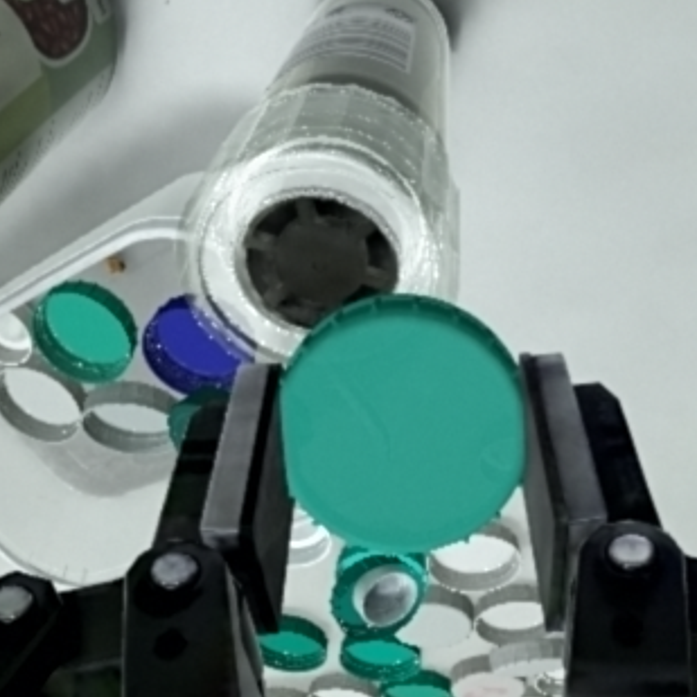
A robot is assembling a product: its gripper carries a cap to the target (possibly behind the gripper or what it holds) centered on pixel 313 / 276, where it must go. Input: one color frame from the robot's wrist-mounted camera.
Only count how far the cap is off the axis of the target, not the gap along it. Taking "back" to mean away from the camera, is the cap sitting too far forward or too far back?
too far back
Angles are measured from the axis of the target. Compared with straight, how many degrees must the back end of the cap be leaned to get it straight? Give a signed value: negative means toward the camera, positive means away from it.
+28°
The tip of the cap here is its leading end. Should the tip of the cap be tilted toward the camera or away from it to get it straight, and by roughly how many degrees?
Toward the camera, 28°
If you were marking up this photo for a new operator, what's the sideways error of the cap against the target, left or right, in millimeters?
Right, 17.6 mm
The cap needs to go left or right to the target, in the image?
Left
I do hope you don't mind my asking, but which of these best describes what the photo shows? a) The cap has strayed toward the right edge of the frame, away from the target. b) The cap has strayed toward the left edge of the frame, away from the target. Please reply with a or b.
a
